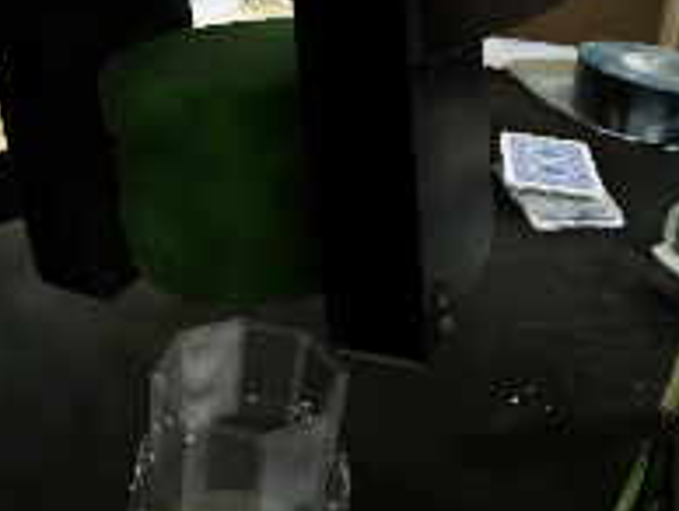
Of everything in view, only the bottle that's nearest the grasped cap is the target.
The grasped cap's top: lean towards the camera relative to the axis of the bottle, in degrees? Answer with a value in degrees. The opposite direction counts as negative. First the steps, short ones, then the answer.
If it were straight, the grasped cap would be seen about 60° from end-on
It's seen about 63° from end-on
Its top leans 63 - 60 = 3° away from the camera, so its leading end points towards the camera
Answer: -3
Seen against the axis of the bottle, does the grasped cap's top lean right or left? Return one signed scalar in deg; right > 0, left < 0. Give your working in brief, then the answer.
Leading end at [267, 232]
10 mm back along its center line: [255, 130]
If it were straight, that would be at [278, 132]
The difference has a component of 23.0 px left
At about 11.58 px/mm, that's 23.0 / 11.58 = 2.0 mm
Its top leans asin(2.0 / 10) = 12° that way, so its leading end points right
Answer: -12
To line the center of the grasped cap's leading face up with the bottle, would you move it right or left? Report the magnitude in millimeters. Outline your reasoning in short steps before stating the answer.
Leading end at [267, 232], bottle at [251, 375]
Gap along the axis ≈ 17.4 mm
Pushed straight on, it lands at [253, 377]
Its miss has a component of 1.5 px right
Scale that way ≈ 9.9 px/mm
Offset = 1.5 / 9.9 = 0.2 mm
Answer: 0.2 mm left
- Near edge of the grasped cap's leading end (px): [259, 307]
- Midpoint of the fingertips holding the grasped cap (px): [265, 277]
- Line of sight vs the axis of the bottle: 50 deg
